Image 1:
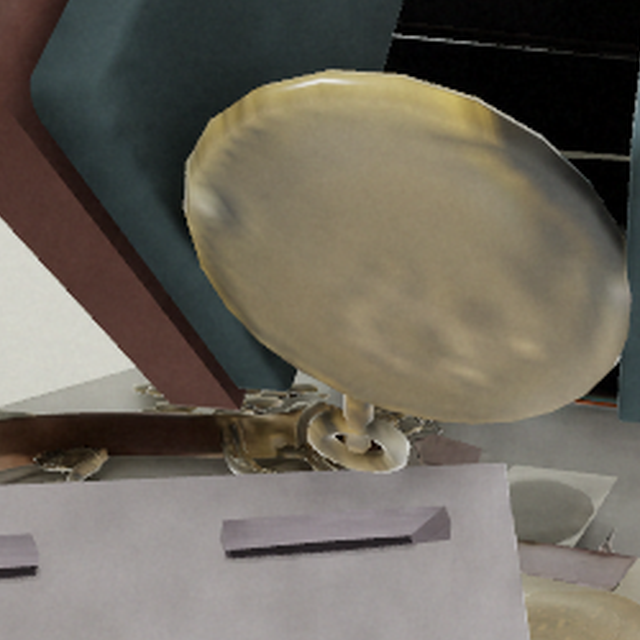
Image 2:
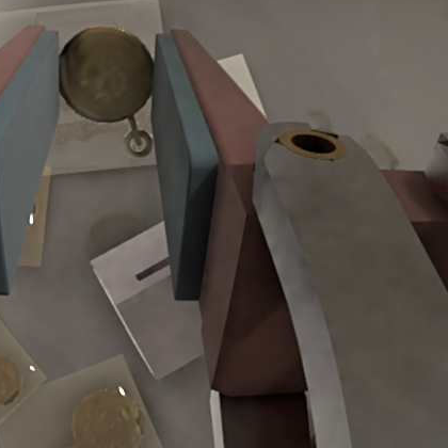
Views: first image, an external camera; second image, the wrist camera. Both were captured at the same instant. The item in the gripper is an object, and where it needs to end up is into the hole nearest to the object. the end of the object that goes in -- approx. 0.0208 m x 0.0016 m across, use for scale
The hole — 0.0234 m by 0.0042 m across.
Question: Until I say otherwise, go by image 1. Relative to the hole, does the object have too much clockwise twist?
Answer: Yes.
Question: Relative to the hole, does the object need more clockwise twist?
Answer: No.
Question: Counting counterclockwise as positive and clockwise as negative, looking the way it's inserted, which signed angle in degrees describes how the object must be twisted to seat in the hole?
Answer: 20°
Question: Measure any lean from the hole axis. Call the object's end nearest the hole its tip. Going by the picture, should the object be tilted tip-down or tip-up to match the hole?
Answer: tip-up
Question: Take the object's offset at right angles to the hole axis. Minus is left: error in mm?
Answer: -2.5 mm
